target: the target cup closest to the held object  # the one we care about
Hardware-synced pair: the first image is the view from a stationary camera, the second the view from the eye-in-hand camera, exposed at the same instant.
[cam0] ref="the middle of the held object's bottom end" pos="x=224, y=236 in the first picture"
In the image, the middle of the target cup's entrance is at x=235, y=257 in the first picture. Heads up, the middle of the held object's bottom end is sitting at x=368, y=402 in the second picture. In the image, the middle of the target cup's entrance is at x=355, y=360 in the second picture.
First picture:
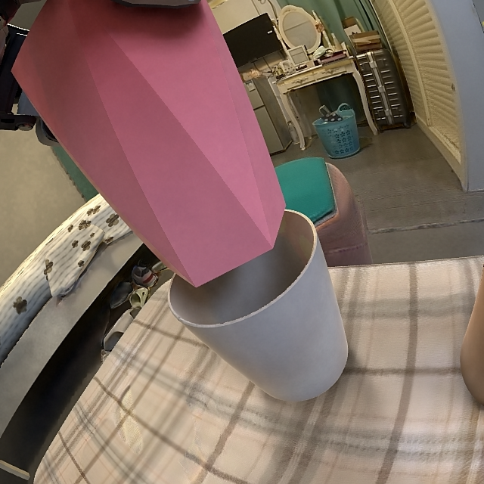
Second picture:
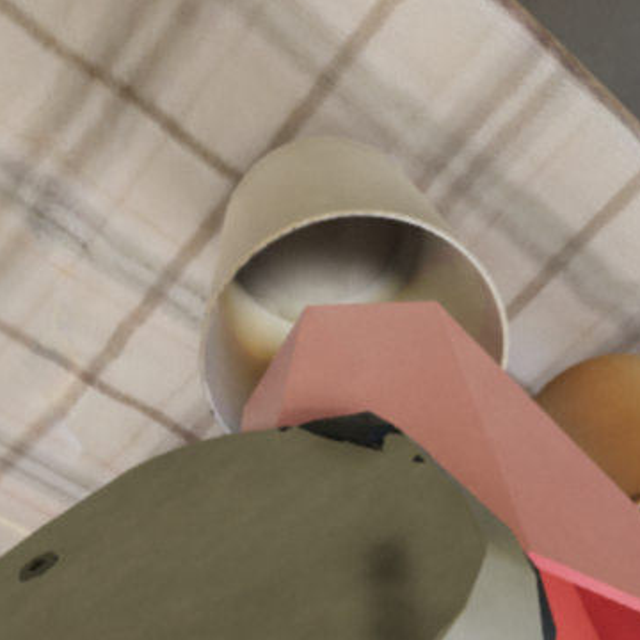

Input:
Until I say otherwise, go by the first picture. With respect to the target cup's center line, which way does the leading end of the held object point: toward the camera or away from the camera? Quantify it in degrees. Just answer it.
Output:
2 degrees toward
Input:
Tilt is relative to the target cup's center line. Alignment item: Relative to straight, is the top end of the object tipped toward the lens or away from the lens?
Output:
The top end is tipped 2° away from the lens.
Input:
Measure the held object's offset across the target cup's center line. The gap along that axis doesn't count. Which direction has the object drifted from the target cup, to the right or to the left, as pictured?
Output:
It has drifted to the right.
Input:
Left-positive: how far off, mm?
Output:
-1 mm
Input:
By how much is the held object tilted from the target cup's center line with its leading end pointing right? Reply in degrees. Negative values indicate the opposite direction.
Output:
-1
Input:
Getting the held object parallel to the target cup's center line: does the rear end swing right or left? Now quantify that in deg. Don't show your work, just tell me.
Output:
1 degree left
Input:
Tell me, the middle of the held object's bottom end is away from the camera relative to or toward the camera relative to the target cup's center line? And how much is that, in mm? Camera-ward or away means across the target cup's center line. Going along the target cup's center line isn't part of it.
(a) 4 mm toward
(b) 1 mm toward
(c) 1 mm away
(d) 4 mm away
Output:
a
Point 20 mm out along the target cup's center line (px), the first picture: x=213, y=221
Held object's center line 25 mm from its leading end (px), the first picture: x=193, y=182
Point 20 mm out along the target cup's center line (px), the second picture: x=367, y=403
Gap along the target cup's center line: 14 mm
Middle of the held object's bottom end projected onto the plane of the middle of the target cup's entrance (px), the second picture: x=360, y=374
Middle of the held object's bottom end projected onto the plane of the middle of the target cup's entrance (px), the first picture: x=239, y=260
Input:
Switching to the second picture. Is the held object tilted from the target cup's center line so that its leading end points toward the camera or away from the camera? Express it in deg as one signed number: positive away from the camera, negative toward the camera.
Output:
+1
